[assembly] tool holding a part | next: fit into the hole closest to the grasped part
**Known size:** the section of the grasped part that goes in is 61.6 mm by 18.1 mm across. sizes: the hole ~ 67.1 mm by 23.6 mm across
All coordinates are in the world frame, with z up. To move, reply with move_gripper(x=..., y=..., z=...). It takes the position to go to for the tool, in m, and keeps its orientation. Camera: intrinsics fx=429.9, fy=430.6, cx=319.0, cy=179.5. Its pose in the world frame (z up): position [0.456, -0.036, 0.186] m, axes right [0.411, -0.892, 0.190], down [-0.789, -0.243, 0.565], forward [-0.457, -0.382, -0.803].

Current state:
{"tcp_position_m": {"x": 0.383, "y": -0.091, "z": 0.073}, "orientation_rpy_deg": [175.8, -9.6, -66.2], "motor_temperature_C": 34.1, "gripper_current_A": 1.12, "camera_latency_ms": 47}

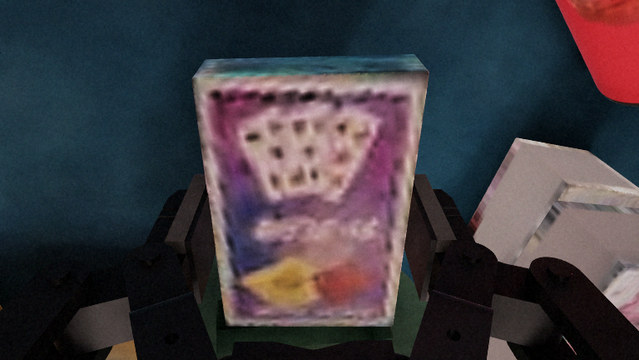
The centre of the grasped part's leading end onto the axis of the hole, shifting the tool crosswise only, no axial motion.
move_gripper(x=0.382, y=-0.089, z=0.073)
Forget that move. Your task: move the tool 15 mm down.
move_gripper(x=0.383, y=-0.091, z=0.058)
